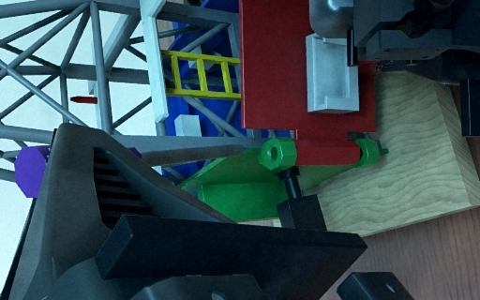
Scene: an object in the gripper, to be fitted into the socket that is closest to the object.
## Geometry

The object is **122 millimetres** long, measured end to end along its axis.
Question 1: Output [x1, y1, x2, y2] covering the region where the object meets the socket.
[160, 90, 280, 210]
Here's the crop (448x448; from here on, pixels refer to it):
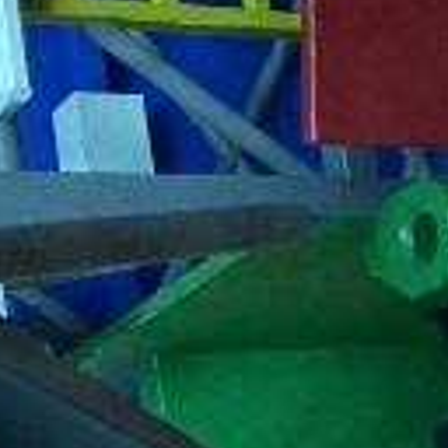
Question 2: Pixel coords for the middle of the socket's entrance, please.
(418, 237)
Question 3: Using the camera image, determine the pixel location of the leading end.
(313, 220)
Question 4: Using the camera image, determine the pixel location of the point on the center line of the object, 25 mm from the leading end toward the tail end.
(210, 231)
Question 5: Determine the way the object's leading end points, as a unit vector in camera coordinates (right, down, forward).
[0.52, -0.06, 0.85]
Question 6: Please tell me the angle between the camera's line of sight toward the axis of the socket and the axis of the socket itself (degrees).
55
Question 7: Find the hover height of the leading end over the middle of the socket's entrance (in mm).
19.8
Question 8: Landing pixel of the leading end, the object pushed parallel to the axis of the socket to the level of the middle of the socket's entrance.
(432, 220)
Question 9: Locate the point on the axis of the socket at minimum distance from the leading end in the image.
(300, 237)
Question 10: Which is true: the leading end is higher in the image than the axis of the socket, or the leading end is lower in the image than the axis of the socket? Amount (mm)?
2.3 mm higher
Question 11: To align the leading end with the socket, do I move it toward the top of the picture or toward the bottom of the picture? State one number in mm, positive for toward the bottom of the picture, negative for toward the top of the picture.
+2.3
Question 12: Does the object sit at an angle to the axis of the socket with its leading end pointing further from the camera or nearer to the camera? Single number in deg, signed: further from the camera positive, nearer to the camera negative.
+27
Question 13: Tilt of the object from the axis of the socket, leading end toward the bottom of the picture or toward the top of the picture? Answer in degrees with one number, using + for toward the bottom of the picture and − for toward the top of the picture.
-3
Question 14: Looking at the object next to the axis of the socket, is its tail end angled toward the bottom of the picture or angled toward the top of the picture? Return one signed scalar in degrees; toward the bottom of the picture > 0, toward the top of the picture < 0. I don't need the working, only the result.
+3
